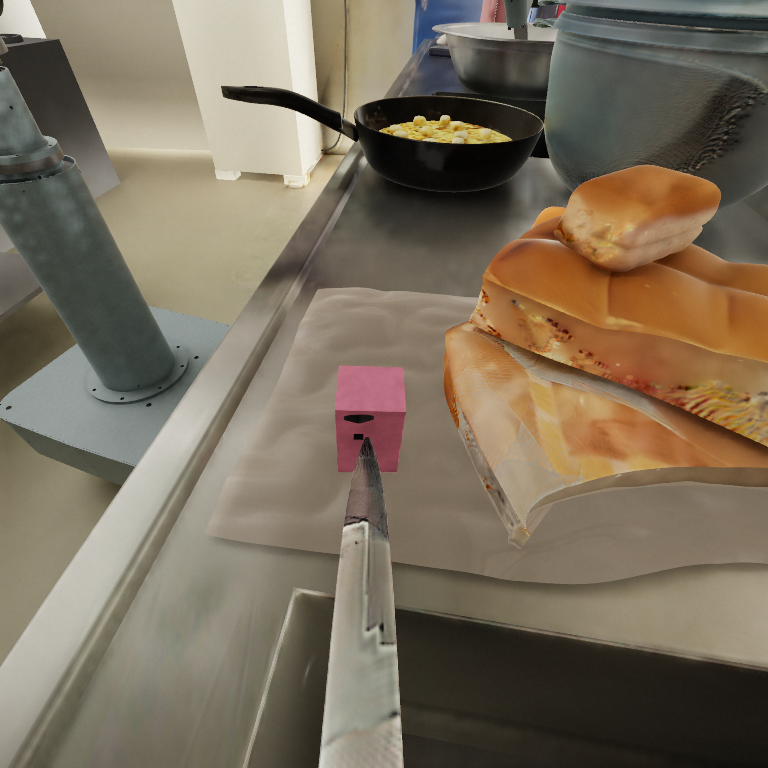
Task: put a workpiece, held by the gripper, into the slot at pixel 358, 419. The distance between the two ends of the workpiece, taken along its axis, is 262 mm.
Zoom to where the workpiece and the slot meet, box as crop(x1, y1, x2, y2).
crop(330, 410, 430, 510)
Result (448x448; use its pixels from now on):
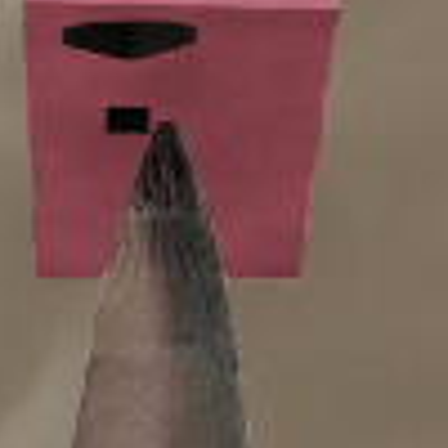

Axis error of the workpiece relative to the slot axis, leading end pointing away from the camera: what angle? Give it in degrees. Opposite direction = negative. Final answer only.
20.6

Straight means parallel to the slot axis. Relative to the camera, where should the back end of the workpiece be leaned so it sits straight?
Away from the camera

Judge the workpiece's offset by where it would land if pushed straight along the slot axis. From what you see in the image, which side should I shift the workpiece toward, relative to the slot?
The left

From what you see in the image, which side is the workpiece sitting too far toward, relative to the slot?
The right

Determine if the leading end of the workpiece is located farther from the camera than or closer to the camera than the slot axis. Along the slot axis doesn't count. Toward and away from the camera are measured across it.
farther

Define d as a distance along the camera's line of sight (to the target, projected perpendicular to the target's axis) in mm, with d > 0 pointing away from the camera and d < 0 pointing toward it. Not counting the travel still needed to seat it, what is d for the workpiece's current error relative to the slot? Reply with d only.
6.6

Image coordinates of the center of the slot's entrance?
[129, 40]

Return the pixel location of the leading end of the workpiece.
[167, 126]

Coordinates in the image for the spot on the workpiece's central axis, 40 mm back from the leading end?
[163, 355]

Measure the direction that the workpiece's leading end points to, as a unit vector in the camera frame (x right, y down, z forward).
[-0.03, -0.43, 0.90]

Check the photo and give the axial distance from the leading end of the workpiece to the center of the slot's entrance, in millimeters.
7.3 mm

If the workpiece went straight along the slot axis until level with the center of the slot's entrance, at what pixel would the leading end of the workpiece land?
[168, 76]

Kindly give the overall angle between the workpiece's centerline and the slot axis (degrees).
20.6°
